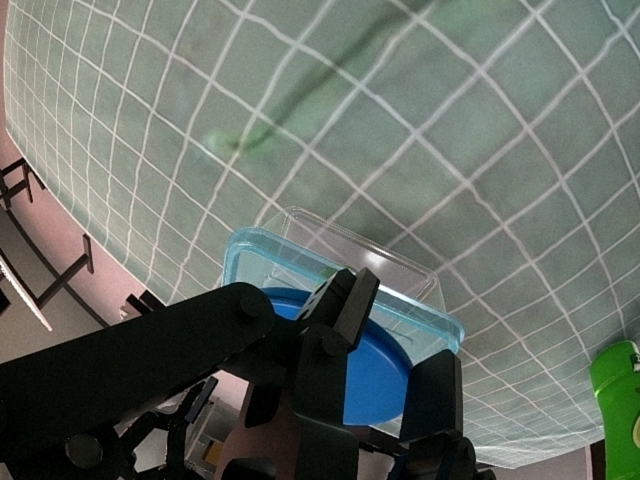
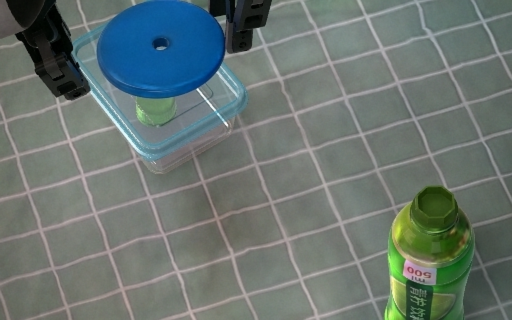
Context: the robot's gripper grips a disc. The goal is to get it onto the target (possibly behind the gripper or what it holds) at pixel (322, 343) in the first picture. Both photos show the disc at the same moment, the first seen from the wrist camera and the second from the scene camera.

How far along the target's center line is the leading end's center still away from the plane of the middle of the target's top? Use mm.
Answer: 18 mm

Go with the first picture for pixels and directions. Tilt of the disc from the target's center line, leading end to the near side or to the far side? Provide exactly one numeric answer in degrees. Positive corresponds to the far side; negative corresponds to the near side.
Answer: 4

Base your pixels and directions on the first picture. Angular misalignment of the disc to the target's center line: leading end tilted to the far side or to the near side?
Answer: far side

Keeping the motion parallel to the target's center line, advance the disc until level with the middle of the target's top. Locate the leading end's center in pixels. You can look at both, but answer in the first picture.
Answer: (324, 336)

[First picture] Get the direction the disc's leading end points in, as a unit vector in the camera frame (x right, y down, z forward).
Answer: [0.37, -0.49, 0.79]

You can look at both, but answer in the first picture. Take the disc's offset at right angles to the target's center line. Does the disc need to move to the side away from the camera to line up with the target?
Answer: Yes

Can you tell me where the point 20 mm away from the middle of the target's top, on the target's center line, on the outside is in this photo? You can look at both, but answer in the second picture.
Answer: (154, 56)

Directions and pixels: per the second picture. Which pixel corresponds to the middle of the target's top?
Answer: (156, 70)

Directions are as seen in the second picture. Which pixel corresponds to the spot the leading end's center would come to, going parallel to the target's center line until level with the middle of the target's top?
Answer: (163, 65)

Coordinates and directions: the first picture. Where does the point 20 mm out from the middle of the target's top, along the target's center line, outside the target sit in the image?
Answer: (312, 371)

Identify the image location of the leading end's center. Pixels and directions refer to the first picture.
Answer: (315, 363)

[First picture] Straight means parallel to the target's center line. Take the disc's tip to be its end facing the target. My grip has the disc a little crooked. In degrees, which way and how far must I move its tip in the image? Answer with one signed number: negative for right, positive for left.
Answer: 6°

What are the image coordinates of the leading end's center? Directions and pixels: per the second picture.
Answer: (161, 52)

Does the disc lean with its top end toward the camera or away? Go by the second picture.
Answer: away
